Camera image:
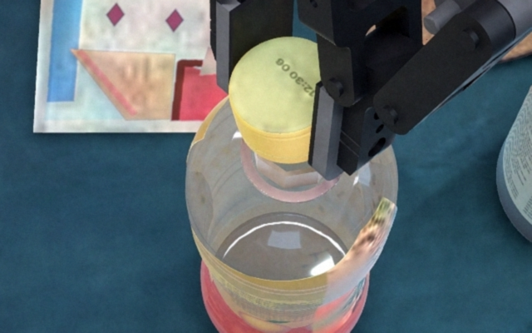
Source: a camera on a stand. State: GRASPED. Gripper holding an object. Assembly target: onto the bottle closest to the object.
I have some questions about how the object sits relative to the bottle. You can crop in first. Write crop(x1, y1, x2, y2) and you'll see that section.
crop(170, 0, 370, 200)
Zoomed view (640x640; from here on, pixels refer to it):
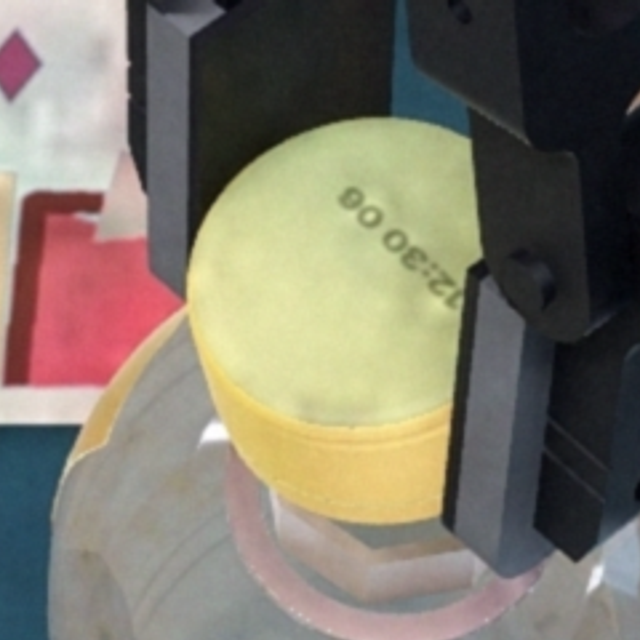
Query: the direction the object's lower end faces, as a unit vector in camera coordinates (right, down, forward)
[0.15, 0.45, 0.88]
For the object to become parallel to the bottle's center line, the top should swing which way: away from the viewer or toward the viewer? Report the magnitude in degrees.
10.5° toward
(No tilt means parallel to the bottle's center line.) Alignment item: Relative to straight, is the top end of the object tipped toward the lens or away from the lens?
The top end is tipped 10.5° away from the lens.
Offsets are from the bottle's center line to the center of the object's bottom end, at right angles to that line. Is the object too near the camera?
Yes
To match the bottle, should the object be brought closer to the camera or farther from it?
Farther
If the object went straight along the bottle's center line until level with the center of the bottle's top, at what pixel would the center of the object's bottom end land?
(387, 448)
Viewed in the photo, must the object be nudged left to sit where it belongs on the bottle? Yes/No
No
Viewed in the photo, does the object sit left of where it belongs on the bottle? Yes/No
Yes
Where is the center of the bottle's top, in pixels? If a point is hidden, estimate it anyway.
(400, 432)
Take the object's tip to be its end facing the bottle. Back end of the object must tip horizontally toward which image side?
Right
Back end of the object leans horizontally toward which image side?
Left
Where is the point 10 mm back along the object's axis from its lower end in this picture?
(376, 309)
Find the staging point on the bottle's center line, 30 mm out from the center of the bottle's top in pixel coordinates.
(407, 328)
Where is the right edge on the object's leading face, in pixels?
(570, 364)
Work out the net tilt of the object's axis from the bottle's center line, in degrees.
14.1
